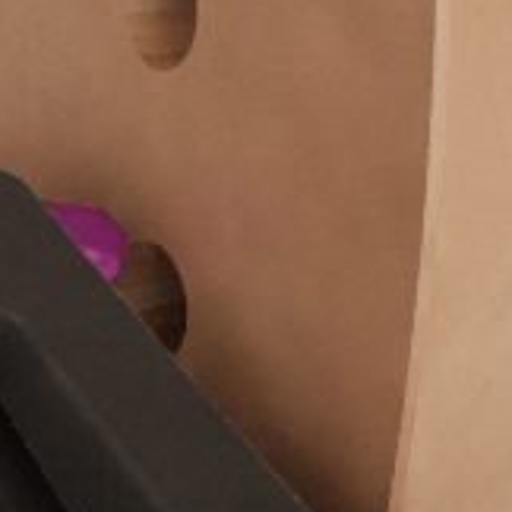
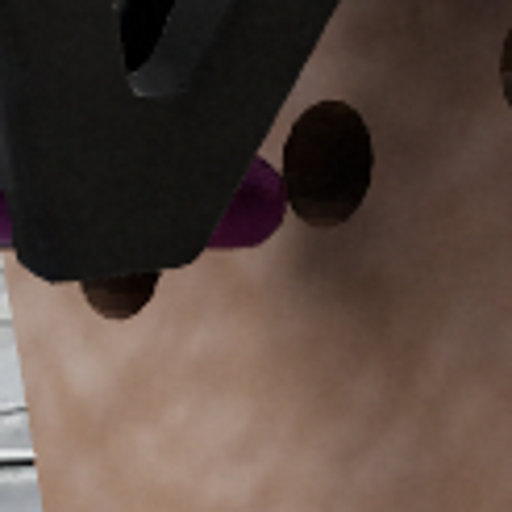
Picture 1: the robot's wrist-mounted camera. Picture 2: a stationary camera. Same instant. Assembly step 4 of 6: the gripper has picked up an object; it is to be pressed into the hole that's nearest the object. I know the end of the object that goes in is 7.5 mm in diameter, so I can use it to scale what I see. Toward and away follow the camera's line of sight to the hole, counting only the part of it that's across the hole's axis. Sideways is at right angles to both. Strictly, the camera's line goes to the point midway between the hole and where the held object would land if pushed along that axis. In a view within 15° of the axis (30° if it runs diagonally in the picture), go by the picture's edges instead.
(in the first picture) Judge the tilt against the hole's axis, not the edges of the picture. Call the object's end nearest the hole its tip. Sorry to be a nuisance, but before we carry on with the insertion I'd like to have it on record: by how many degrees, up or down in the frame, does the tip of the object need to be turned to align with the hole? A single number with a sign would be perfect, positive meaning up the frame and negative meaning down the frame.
+9°

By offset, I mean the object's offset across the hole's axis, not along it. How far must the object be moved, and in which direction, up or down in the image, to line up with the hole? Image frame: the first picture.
4.5 mm down

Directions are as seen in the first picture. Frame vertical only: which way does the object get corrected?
Toward the bottom
